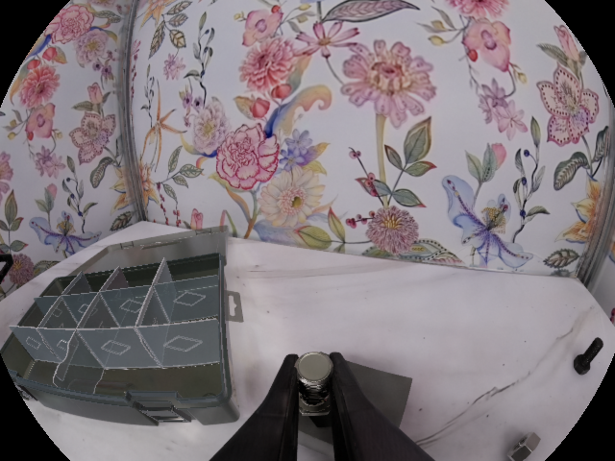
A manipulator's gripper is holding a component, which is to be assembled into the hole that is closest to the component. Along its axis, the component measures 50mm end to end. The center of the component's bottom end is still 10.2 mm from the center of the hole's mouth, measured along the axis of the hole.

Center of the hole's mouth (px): [329, 407]
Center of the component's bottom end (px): [314, 397]
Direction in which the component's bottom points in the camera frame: [0.02, 0.83, 0.56]
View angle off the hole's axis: 23°
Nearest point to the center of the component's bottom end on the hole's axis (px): [330, 400]
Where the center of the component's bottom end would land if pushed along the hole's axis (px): [314, 403]

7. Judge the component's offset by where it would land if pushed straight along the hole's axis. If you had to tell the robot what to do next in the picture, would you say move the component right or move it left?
I'd say move it right.

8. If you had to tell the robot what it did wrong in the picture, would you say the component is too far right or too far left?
I'd say it's too far left.

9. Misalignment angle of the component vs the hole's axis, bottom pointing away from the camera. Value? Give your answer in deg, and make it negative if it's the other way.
11

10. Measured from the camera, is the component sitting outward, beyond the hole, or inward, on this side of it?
Outward
